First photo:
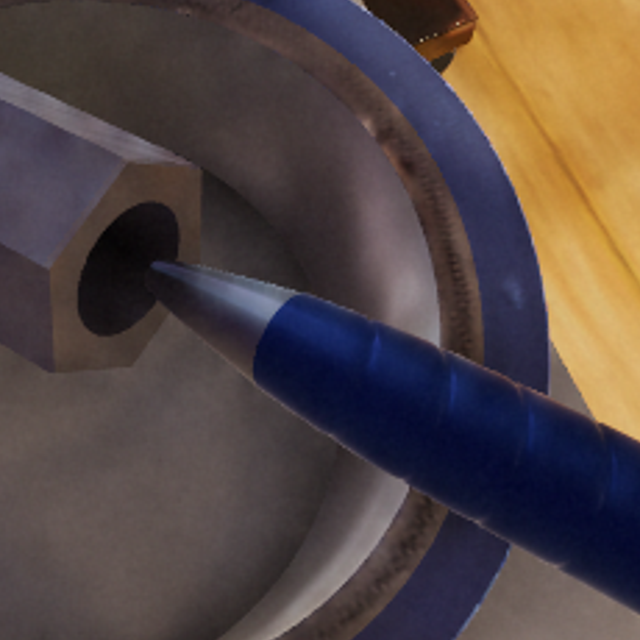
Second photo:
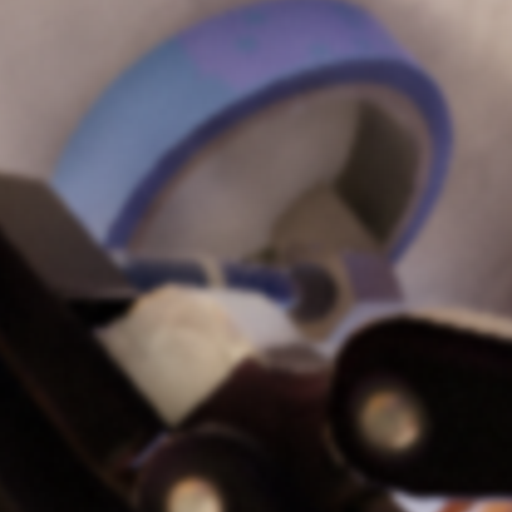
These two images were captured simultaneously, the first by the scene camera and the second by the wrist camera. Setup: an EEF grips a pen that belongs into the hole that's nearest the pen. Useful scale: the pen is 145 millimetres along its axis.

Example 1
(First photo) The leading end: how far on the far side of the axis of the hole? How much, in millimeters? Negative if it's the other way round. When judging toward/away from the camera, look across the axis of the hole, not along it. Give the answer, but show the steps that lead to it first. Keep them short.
The first photo: leading end at (155, 274), hole at (129, 269)
The second photo: leading end at (296, 291), hole at (306, 292)
Let g be the gap along the axis, d the offset away from the first photo's camera, and s the offset downward in the first photo
s ≈ -0.7 mm
In the first photo it looks 2.1 mm out along the axis: 0.84 g + 0.54 d = 2.1
In the second photo it looks 2.1 mm out along the axis: 0.32 g + 0.86 d - 0.4 s = 2.1
Solving: g = 1.5 mm, d = 1.6 mm
=> +1.6
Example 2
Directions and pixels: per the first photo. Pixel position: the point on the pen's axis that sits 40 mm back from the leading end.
(573, 493)
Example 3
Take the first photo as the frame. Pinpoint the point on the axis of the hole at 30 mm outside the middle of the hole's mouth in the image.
(426, 426)
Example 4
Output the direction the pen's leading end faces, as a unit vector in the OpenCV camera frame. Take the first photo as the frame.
[-0.75, -0.37, 0.54]
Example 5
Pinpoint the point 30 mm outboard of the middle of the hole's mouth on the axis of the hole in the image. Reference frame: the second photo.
(253, 291)
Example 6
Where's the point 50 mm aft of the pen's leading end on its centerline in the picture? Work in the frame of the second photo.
(193, 290)
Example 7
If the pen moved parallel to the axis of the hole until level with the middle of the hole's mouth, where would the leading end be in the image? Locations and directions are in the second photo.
(299, 291)
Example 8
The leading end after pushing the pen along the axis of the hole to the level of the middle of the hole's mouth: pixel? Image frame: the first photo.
(142, 267)
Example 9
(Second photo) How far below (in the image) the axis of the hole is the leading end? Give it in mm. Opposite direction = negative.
0.0
